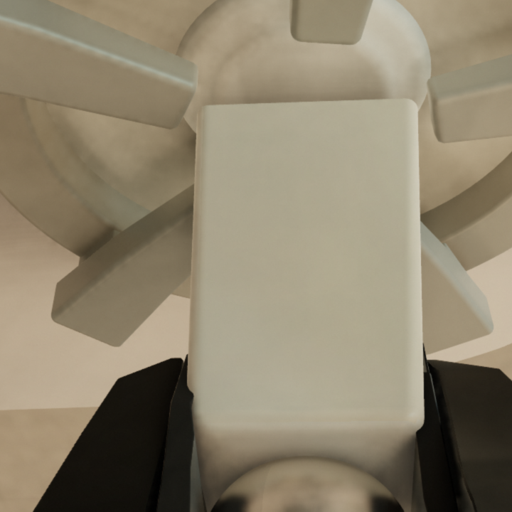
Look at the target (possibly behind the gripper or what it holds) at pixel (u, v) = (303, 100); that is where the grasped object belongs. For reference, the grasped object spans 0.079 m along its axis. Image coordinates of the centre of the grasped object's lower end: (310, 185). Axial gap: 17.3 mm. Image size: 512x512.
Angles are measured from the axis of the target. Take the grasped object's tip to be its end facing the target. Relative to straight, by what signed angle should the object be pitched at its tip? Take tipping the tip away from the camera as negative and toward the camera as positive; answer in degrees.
+7°
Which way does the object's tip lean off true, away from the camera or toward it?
Away
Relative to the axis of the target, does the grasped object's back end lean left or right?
left
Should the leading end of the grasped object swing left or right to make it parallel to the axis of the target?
left
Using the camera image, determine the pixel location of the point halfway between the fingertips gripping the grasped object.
(310, 407)
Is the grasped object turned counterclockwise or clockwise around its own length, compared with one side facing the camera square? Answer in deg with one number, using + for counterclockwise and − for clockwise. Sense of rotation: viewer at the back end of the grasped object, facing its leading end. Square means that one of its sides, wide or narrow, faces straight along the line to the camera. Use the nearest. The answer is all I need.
3
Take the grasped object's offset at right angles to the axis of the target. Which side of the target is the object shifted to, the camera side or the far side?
The far side, 4.6 mm.
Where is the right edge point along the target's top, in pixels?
(397, 92)
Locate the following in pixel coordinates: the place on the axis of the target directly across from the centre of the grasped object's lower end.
(309, 167)
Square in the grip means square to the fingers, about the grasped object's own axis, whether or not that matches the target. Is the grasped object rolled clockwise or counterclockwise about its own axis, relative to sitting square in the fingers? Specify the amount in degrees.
counterclockwise, 1°
